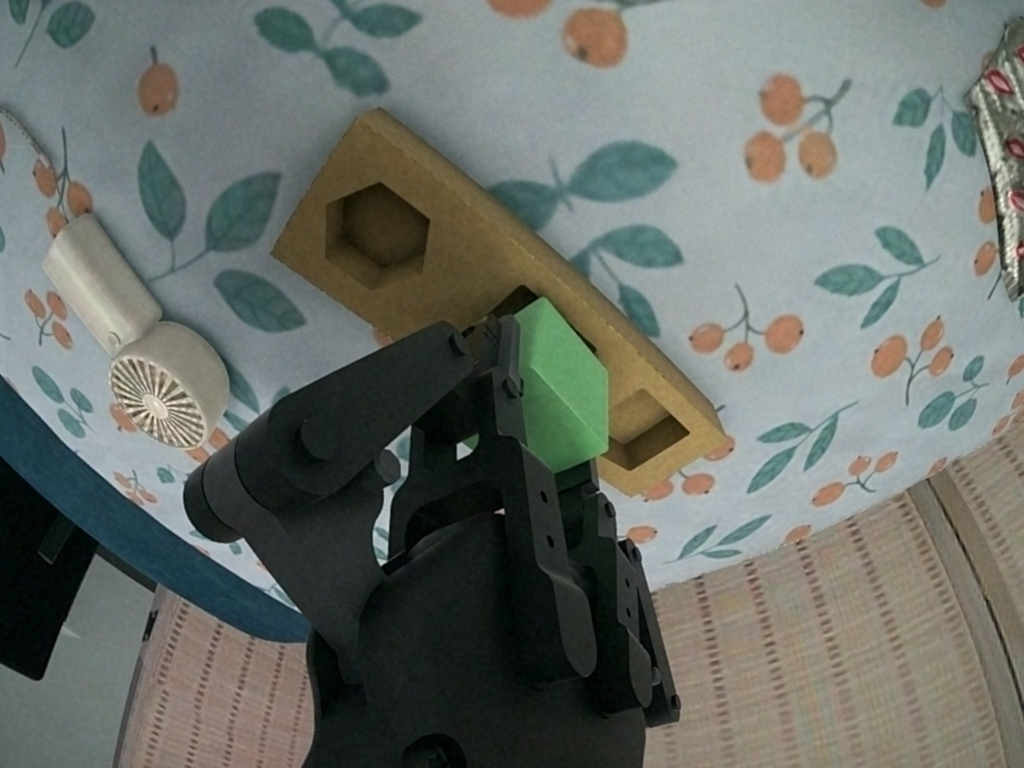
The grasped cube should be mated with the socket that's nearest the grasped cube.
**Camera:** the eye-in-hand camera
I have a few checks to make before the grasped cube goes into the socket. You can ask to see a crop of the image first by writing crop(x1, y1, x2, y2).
crop(390, 200, 740, 550)
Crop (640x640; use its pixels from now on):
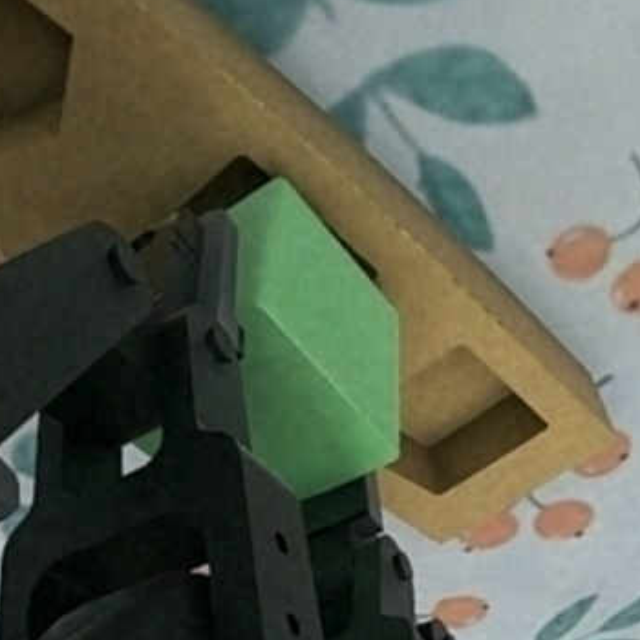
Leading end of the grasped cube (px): (265, 292)
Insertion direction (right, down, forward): [0.02, -0.65, 0.76]
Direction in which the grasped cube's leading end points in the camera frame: [0.15, -0.63, 0.76]
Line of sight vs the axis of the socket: 36.2°
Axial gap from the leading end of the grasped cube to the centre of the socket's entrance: 5 mm
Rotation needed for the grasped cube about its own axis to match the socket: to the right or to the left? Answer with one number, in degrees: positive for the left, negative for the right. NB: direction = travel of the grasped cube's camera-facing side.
5.9
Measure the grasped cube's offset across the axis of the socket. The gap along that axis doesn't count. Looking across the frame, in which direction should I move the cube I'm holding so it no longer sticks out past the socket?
To the left.
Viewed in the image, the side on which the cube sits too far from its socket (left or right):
Right
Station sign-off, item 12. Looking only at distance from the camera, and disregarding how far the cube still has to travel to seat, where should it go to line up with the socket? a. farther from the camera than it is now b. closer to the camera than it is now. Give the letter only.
b
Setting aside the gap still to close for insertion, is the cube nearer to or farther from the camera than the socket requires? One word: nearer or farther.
farther
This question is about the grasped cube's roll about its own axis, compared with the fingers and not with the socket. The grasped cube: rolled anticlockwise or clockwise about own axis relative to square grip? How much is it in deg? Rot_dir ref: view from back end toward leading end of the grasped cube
6.9° anticlockwise
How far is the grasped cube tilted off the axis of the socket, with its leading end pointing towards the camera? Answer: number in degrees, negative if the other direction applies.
-1.1
